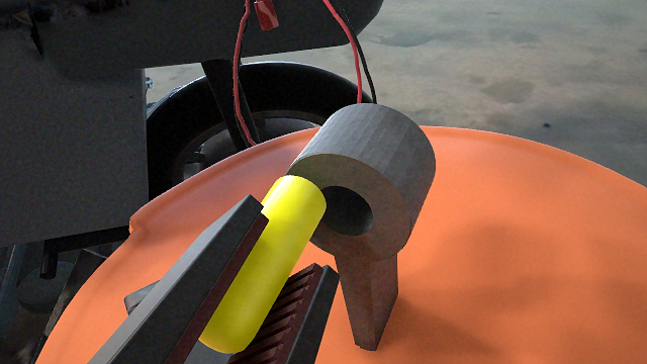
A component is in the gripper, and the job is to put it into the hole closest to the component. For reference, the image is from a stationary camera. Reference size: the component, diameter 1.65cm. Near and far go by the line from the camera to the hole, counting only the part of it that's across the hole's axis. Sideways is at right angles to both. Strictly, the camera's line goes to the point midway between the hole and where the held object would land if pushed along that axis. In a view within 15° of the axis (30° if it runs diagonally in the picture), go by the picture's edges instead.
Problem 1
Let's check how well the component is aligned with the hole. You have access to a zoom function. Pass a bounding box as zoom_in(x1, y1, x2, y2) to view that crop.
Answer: zoom_in(80, 0, 430, 350)
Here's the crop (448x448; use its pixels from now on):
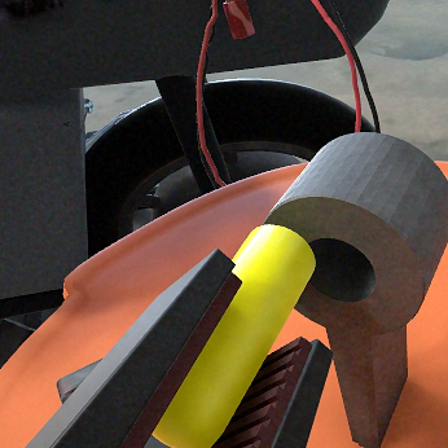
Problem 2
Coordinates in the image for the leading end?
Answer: (282, 252)
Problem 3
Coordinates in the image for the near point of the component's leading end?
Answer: (295, 230)
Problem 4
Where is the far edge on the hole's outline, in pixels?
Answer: (321, 293)
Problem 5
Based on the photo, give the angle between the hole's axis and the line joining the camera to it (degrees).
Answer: 46°
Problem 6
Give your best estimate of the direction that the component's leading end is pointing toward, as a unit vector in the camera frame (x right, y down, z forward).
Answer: [0.36, -0.62, 0.70]
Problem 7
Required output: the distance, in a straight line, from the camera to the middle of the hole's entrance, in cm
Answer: 14.5 cm
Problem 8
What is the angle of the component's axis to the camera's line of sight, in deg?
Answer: 48°
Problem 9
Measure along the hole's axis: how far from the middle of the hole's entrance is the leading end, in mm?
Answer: 3.2 mm
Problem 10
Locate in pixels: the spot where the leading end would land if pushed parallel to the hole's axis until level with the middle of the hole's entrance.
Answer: (288, 244)
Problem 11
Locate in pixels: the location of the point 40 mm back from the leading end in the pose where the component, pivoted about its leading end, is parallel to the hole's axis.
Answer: (186, 384)
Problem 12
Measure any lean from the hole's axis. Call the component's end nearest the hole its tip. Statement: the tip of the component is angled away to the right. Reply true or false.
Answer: false
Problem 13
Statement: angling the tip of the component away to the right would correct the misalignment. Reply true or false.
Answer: true
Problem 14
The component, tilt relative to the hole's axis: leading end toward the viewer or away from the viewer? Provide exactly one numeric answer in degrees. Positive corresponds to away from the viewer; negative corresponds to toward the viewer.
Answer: -2
